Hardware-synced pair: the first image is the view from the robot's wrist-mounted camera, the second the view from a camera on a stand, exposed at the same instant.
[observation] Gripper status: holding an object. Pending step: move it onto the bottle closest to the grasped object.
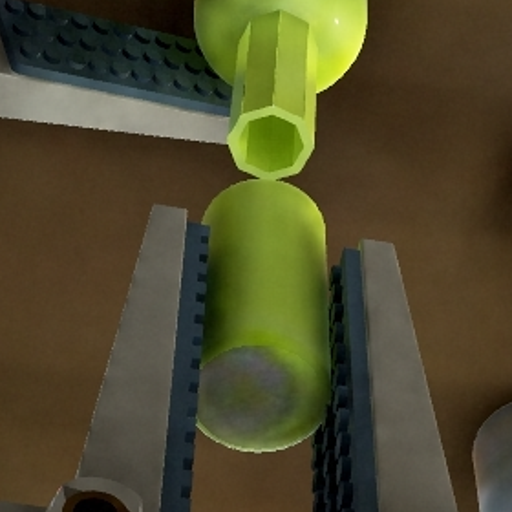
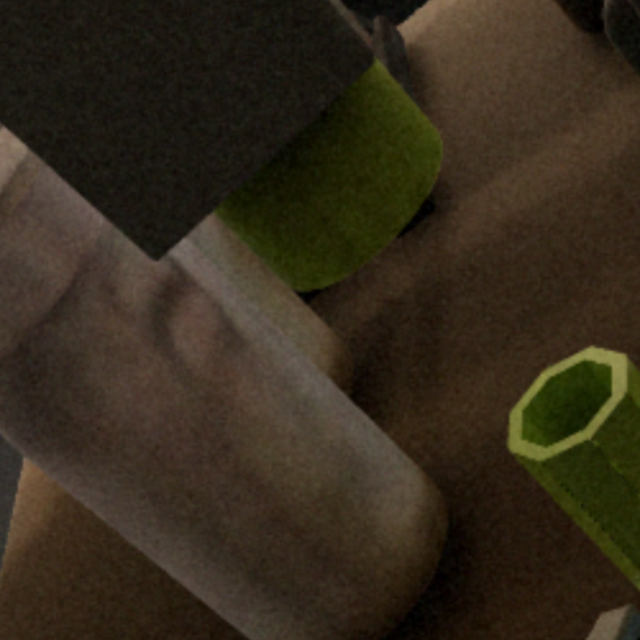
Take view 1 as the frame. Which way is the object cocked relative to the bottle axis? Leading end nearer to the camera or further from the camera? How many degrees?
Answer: Further, 0.5°
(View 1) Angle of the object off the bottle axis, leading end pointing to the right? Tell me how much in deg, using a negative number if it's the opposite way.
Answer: -1.0
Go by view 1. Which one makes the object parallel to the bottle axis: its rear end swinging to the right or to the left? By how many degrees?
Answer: Left, 1.0°
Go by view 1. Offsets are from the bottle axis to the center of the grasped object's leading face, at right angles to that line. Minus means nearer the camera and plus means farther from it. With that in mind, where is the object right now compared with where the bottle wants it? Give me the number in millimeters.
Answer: -1.8 mm
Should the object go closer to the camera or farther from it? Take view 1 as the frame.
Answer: Farther
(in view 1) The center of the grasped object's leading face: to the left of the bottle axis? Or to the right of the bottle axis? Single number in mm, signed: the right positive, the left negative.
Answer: -0.3
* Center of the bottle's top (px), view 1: [270, 143]
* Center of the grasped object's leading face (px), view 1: [263, 229]
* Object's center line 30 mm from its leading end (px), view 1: [258, 363]
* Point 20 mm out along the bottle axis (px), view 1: [266, 215]
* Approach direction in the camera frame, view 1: [0.03, -0.55, 0.84]
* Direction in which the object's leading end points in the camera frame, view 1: [0.01, -0.54, 0.84]
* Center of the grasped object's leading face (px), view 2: [364, 214]
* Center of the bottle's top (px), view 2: [565, 403]
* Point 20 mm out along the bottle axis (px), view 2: [430, 252]
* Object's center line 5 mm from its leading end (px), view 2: [324, 170]
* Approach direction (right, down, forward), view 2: [0.68, 0.53, 0.51]
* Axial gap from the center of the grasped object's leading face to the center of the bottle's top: 26.5 mm
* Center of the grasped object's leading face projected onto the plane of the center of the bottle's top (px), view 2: [549, 417]
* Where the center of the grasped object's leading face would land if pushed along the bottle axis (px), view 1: [269, 133]
